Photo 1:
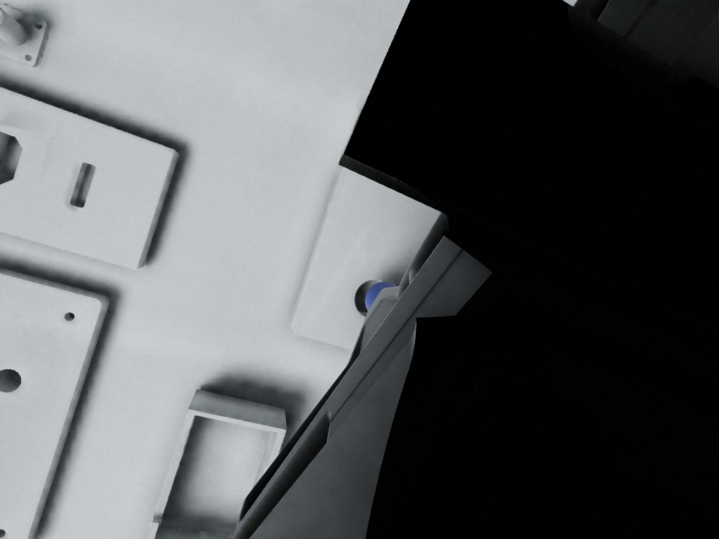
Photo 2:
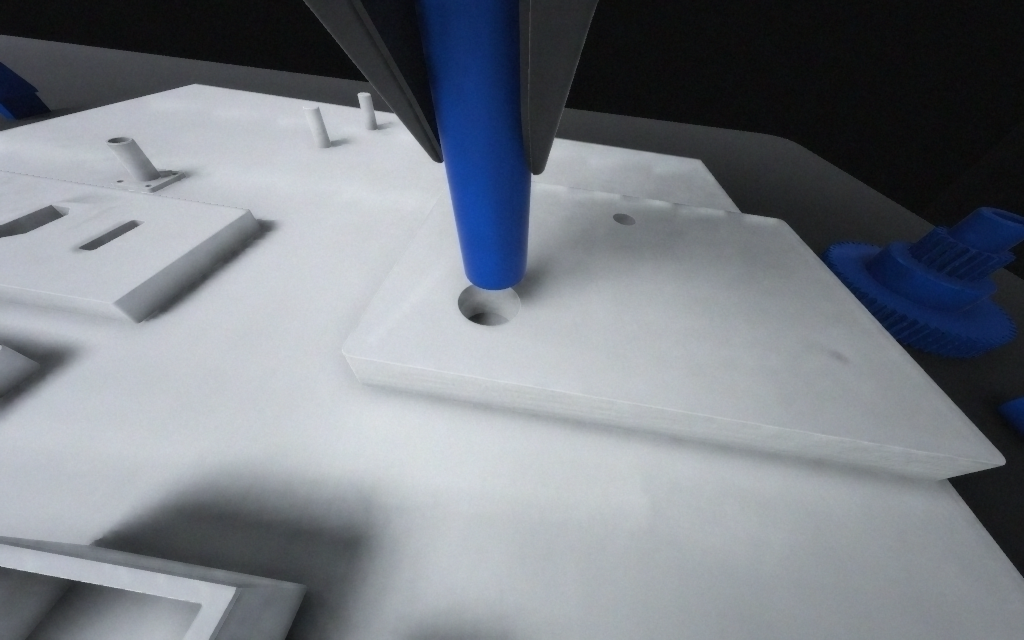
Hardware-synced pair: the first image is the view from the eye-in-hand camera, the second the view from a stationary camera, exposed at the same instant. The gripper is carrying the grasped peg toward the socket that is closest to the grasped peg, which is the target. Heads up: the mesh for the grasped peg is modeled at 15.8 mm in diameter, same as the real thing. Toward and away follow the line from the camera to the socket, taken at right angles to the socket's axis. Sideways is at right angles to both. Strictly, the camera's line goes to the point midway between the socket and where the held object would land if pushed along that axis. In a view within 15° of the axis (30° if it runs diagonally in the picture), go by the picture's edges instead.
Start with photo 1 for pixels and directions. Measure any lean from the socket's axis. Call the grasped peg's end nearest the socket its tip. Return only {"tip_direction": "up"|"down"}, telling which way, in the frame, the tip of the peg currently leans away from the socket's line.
{"tip_direction": "up"}
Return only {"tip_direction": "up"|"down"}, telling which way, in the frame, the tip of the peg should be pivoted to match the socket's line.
{"tip_direction": "down"}
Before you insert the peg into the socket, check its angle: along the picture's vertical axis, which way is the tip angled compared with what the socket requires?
Up
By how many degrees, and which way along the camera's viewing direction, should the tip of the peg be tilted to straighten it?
3.0° toward the camera
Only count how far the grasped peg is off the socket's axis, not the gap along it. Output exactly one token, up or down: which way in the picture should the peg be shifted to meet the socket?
down
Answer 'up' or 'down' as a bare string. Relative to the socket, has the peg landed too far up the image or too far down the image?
up
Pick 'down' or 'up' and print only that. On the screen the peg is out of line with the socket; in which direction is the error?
up
